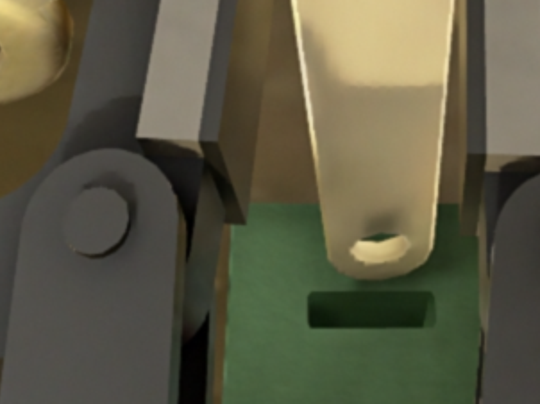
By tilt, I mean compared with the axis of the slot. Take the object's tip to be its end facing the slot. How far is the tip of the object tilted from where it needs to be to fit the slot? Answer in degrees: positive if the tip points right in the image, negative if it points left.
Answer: +4°
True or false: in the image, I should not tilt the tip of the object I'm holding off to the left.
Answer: False
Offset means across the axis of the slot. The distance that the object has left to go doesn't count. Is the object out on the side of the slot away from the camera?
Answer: Yes
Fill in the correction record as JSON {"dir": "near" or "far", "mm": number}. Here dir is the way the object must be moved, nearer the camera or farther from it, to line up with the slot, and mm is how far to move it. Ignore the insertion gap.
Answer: {"dir": "near", "mm": 5.1}
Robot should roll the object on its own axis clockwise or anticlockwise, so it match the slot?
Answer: clockwise
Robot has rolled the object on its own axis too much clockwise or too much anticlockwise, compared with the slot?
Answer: anticlockwise
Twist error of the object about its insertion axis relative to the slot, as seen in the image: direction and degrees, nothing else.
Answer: counterclockwise 4°
